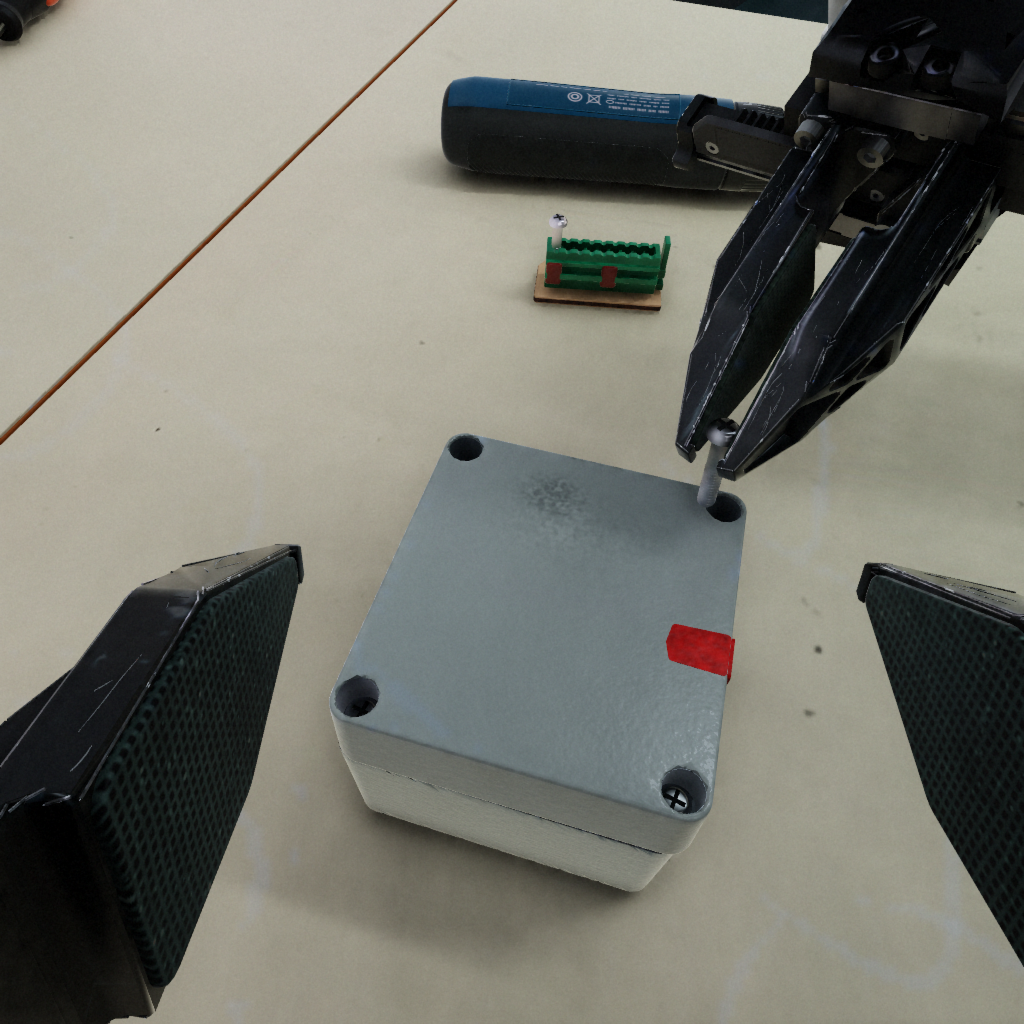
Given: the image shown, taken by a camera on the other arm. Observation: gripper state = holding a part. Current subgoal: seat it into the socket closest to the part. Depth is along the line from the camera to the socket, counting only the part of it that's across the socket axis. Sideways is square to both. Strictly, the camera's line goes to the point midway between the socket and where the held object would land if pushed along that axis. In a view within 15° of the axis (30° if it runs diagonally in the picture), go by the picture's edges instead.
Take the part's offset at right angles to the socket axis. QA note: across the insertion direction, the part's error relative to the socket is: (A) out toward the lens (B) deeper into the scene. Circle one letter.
A
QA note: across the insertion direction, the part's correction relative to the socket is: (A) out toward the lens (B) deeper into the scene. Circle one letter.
B
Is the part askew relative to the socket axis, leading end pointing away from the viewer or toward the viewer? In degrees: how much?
1° toward
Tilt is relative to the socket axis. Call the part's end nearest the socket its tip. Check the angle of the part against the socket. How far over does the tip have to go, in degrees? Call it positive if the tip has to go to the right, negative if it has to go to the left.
-3°
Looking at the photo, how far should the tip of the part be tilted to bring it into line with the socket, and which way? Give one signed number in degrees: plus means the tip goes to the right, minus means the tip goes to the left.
-3°
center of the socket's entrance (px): [724, 507]
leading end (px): [705, 501]
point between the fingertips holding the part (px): [703, 466]
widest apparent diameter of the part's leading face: 19 px
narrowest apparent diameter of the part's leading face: 13 px
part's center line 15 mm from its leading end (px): [717, 455]
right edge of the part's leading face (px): [714, 504]
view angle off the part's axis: 43°
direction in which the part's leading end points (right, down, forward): [0.02, 0.65, 0.76]
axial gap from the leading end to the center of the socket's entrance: 2.4 mm
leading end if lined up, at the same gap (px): [727, 500]
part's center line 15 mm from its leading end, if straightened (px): [721, 458]
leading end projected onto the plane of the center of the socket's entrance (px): [703, 508]
